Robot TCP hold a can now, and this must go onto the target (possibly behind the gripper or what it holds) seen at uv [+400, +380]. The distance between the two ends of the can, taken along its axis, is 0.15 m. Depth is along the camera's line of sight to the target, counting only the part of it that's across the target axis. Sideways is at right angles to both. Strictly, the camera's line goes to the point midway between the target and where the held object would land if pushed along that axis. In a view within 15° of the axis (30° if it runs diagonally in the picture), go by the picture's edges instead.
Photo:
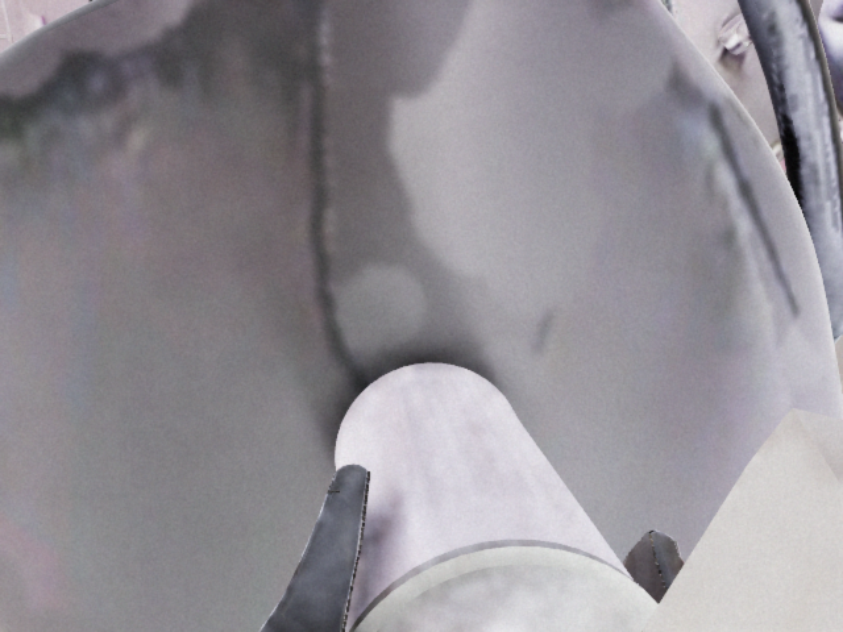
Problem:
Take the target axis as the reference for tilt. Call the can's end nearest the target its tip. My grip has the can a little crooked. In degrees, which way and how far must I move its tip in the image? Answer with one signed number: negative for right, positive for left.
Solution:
4°

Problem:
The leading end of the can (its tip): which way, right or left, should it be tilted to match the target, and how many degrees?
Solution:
Left, 4°

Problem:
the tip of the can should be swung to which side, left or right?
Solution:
left

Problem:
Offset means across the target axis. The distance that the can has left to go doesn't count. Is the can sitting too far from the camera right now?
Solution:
Yes
